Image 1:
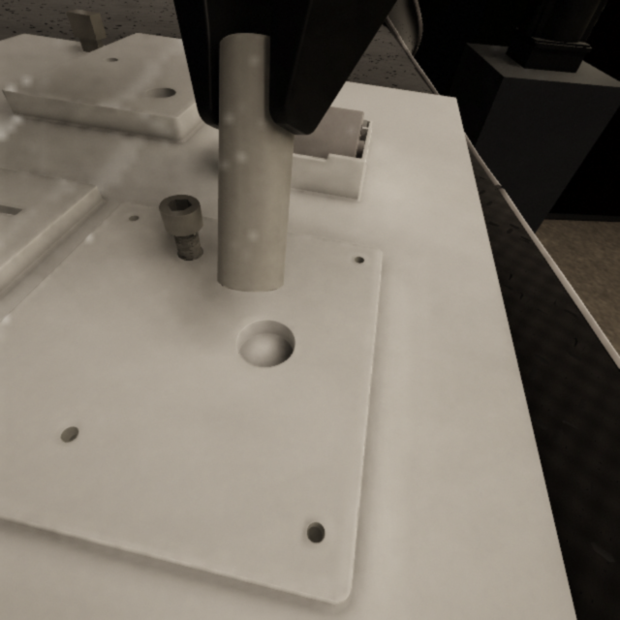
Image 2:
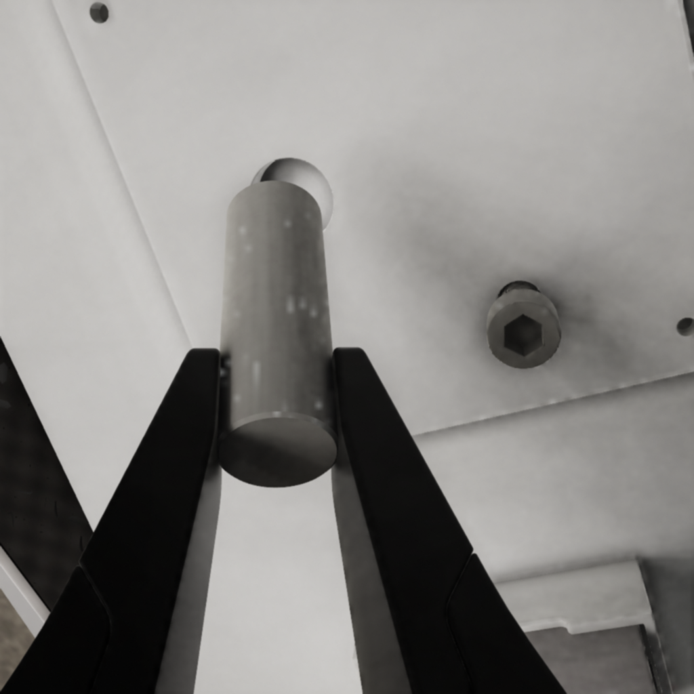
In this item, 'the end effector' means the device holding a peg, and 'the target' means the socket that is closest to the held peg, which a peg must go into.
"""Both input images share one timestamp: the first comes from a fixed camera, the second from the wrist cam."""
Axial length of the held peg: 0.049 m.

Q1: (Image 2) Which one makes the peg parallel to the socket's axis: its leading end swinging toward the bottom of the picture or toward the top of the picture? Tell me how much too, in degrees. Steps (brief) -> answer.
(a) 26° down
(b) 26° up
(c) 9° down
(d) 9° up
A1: Leading end at (274, 218)
30 mm back along its center line: (276, 346)
If it were straight, that would be at (219, 261)
The difference has a component of 90.7 px toward the bottom of the picture
At about 6.84 px/mm, that's 90.7 / 6.84 = 13.3 mm
Its rear end leans asin(13.3 / 30) = 26° that way, so its leading end points toward the top of the picture
Answer: a

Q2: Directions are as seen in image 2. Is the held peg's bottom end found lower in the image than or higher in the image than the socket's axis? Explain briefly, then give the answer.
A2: Leading end at (274, 218), socket at (290, 202)
Gap along the axis ≈ 24.2 mm
Pushed straight in, it lands at (304, 194)
Its miss has a component of 7.8 px toward the top of the picture
Scale that way ≈ 5.06 px/mm
Offset = 7.8 / 5.06 = 1.5 mm
Answer: higher

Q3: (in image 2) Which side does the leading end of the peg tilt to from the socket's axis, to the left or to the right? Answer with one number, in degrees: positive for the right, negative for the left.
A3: -13
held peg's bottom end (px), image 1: (250, 283)
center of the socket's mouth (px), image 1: (265, 342)
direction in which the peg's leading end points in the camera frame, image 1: [-0.09, 0.94, 0.32]
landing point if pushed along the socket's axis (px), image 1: (254, 341)
